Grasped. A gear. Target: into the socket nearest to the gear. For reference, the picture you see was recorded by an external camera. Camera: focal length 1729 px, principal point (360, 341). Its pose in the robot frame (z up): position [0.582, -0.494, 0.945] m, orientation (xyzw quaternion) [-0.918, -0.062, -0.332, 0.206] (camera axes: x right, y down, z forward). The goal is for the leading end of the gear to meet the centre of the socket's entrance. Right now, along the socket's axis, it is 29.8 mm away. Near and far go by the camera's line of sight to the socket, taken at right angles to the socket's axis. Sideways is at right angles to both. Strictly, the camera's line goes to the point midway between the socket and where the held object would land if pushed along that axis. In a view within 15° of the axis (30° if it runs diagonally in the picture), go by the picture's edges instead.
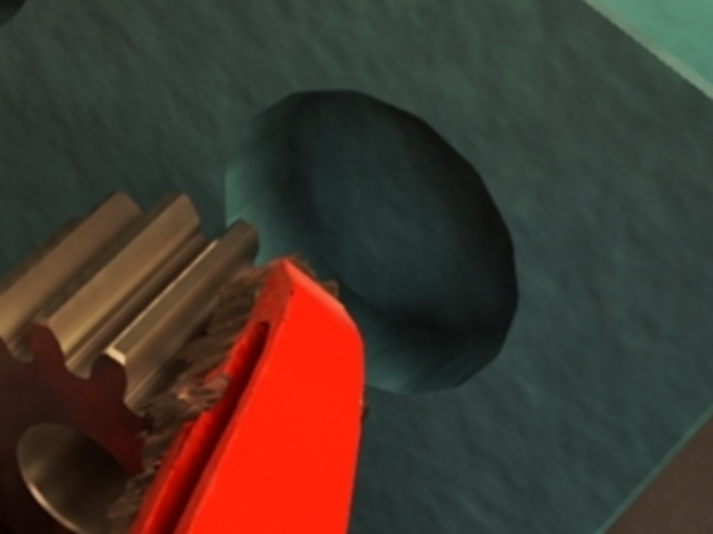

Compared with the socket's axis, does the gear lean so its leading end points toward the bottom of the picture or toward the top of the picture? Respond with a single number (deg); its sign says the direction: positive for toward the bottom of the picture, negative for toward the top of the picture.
-5
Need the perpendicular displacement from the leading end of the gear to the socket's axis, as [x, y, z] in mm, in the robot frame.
[2.3, -2.2, 1.9]
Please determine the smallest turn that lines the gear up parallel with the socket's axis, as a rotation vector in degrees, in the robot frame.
[0, 0, -5]
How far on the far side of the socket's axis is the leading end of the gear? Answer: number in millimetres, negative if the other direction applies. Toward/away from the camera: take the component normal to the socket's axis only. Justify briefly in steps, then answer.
Leading end at (206, 348), socket at (365, 247)
Gap along the axis ≈ 29.8 mm
Pushed straight in, it lands at (340, 232)
Its miss has a component of 8.4 px to the far side
Scale that way ≈ 5.79 px/mm
Offset = 8.4 / 5.79 = 1.5 mm
Answer: 1.5
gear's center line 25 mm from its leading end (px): (80, 482)
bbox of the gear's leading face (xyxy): [55, 189, 370, 492]
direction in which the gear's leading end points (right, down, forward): [0.46, -0.56, 0.69]
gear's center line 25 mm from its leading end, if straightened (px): (69, 466)
